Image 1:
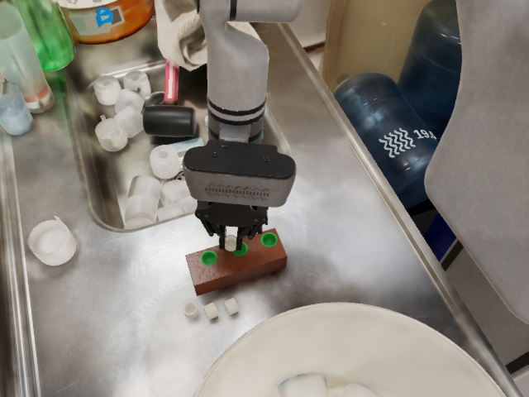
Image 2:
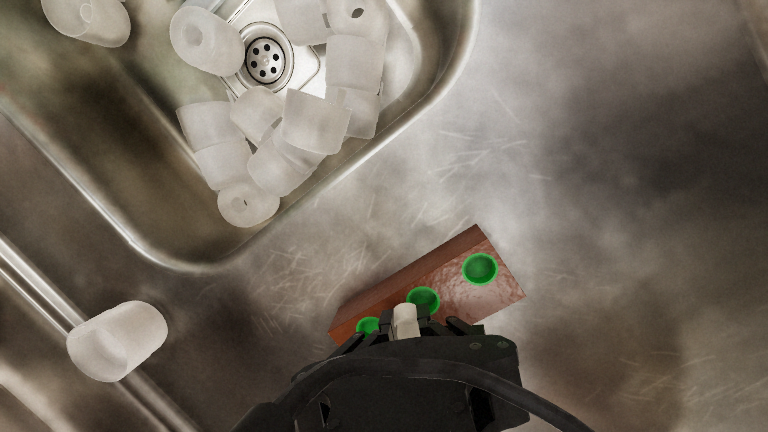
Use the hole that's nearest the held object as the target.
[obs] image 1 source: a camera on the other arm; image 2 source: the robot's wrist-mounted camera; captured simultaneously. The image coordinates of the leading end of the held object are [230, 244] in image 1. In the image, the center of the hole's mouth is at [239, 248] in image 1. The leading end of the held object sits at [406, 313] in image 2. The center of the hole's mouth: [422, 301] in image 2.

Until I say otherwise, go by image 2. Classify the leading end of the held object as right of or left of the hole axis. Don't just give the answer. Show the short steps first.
Leading end at [406, 313], hole at [422, 301]
Gap along the axis ≈ 10.4 mm
Pushed straight in, it lands at [406, 304]
Its miss has a component of 16.1 px left
Scale that way ≈ 1.5 px/mm
Offset = 16.1 / 1.5 = 10.7 mm
Answer: left
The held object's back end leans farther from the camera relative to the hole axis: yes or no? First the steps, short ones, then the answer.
If it were straight, the held object would be seen about 33° from end-on
It's seen about 42° from end-on
Its back end leans 42 - 33 = 9° farther from the camera, so its leading end points closer to the camera
Answer: yes
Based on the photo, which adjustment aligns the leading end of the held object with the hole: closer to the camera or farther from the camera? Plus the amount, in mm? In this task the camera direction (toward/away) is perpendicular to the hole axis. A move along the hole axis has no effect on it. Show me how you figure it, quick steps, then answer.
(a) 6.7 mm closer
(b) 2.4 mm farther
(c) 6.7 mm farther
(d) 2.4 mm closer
Image 2: leading end at [406, 313], hole at [422, 301]
Image 1: leading end at [230, 244], hole at [239, 248]
Let g be the gap along the axis, d the offset away from image 2's camera, and s the offset to the right in image 2
s ≈ -10.7 mm
In image 2 it looks 7.0 mm out along the axis: 0.52 g + 0.85 d + 0.04 s = 7.0
In image 1 it looks 6.1 mm out along the axis: 0.47 g - 0.83 d - 0.3 s = 6.1
Solving: g = 10.4 mm, d = 2.4 mm
Answer: d
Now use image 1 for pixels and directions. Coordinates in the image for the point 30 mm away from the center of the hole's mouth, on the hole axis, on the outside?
[238, 237]
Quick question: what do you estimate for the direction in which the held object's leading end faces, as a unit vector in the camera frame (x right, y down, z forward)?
[-0.06, 0.42, 0.91]
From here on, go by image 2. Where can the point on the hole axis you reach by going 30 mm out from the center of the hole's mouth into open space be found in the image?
[424, 330]
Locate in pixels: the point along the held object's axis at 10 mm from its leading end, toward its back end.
[407, 325]
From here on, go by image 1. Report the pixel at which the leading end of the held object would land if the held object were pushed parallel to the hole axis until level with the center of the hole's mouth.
[231, 248]
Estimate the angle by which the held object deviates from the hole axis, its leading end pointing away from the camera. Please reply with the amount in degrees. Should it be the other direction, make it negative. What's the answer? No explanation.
10
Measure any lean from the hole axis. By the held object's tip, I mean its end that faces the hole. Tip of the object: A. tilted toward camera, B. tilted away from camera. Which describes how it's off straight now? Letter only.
B
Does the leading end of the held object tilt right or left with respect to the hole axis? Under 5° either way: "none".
none
